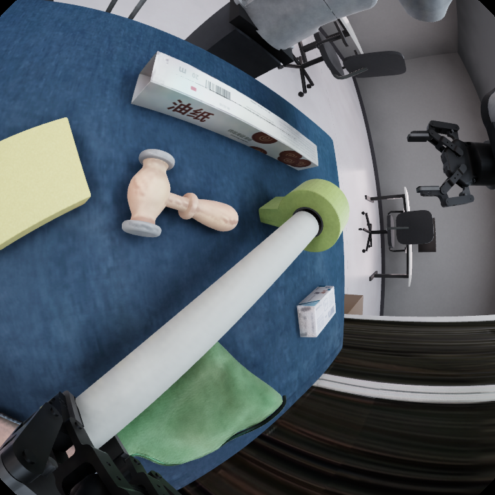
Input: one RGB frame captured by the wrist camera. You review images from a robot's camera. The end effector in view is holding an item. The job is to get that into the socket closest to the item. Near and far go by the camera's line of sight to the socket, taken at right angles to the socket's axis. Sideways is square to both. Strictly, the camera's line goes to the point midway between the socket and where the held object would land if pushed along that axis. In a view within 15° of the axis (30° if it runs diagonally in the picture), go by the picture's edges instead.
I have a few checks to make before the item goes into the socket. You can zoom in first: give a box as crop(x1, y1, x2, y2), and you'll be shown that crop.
crop(230, 180, 350, 300)
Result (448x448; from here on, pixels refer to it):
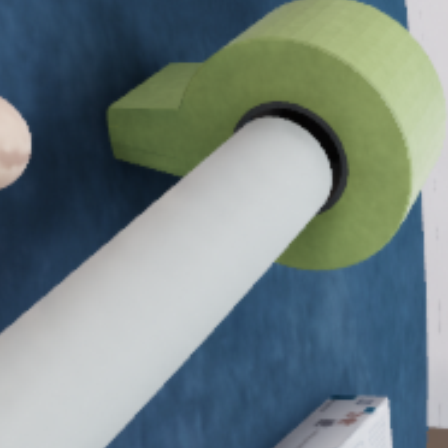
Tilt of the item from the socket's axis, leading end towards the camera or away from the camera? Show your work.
Leading end at [280, 168]
50 mm back along its center line: [201, 246]
If it were straight, that would be at [209, 246]
The difference has a component of 5.8 px away from the camera
At about 2.64 px/mm, that's 5.8 / 2.64 = 2.2 mm
Its back end leans asin(2.2 / 50) = 3° that way, so its leading end points towards the camera
Answer: Towards
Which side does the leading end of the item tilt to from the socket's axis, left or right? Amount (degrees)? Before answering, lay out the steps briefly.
Leading end at [280, 168]
50 mm back along its center line: [201, 246]
If it were straight, that would be at [209, 246]
The difference has a component of 6.0 px left
At about 3.61 px/mm, that's 6.0 / 3.61 = 1.7 mm
Its back end leans asin(1.7 / 50) = 2° that way, so its leading end points right
Answer: Right, 2 degrees
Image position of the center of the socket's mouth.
[288, 160]
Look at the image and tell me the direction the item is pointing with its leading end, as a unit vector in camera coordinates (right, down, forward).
[0.61, -0.50, 0.61]
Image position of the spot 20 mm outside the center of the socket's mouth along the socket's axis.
[263, 188]
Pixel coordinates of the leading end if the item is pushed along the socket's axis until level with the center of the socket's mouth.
[286, 162]
